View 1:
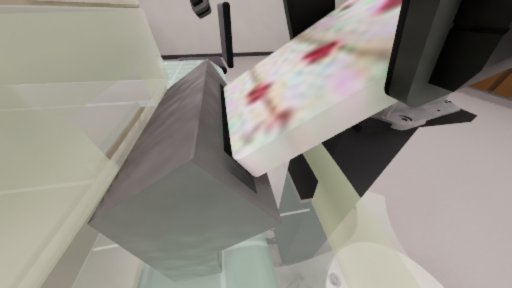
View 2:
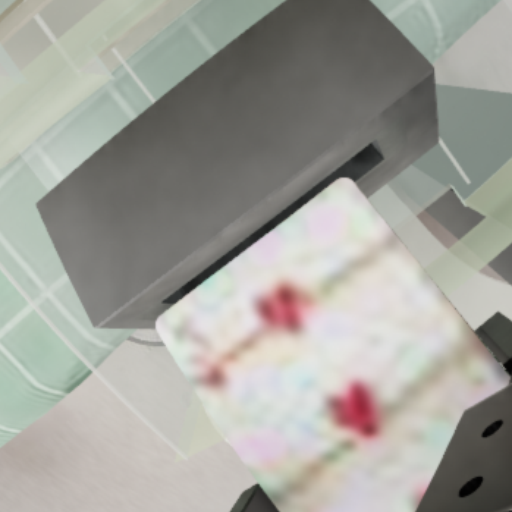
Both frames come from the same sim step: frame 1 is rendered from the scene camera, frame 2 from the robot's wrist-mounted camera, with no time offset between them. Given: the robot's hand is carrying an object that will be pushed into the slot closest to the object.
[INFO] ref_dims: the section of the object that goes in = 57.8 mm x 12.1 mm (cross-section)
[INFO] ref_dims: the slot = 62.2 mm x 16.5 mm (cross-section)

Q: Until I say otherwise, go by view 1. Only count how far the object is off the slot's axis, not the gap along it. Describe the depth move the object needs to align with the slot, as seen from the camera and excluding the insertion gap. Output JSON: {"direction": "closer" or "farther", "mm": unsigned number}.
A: {"direction": "farther", "mm": 7}
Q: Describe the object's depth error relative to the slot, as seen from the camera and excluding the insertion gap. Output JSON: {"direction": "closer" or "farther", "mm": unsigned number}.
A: {"direction": "closer", "mm": 7}
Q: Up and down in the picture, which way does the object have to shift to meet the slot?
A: Up
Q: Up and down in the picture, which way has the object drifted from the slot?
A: Down
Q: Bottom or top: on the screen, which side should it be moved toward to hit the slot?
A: top
